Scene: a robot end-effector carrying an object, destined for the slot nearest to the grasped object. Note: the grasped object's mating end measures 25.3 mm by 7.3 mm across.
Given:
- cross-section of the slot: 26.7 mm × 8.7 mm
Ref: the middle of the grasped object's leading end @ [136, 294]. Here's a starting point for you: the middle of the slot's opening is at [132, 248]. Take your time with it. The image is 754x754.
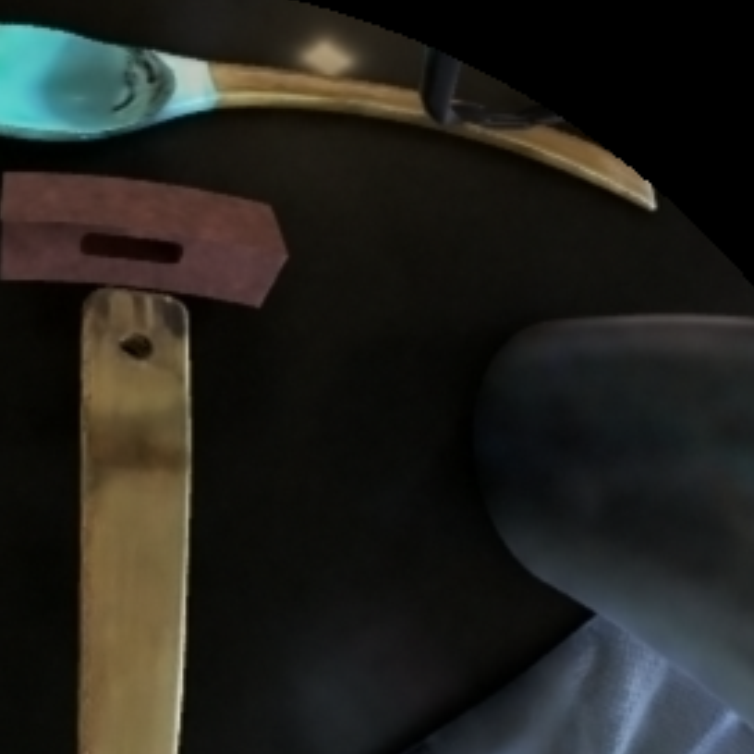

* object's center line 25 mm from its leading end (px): [135, 377]
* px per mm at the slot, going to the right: 4.0
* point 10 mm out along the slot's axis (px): [134, 269]
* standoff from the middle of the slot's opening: 20.5 mm
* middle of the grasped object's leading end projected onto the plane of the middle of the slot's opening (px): [131, 248]
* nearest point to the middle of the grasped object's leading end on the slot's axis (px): [137, 294]
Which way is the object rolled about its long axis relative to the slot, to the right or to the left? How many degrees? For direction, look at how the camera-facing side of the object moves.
3° right
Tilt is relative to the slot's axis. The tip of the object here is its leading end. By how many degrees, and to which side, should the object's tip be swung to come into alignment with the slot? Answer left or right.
4 degrees, left
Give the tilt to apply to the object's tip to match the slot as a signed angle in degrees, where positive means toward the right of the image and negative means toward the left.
-4°
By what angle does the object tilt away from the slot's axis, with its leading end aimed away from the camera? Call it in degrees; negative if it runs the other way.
-15
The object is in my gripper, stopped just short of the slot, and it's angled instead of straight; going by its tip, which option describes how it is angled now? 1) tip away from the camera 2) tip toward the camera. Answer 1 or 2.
2
